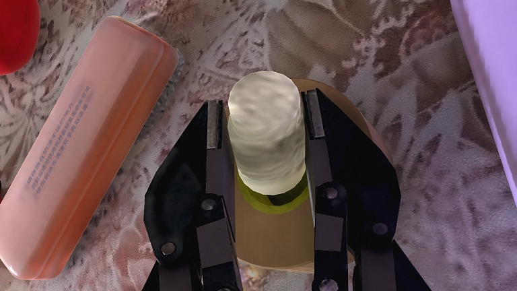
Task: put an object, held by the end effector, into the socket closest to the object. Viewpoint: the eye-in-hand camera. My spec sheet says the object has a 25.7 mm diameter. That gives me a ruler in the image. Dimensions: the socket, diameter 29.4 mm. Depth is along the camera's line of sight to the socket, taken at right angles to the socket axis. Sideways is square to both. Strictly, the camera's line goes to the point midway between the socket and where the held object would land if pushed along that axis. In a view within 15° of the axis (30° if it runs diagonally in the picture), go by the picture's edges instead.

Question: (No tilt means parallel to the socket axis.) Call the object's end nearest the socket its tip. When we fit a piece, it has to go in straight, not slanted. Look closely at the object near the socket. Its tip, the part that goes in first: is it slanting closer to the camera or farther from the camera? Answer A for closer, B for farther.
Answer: B

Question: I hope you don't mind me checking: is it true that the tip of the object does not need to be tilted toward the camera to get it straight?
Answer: No

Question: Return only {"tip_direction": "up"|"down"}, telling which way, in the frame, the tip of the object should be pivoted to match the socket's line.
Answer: {"tip_direction": "up"}

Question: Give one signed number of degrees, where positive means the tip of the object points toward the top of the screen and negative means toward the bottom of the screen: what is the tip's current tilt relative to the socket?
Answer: -22.8
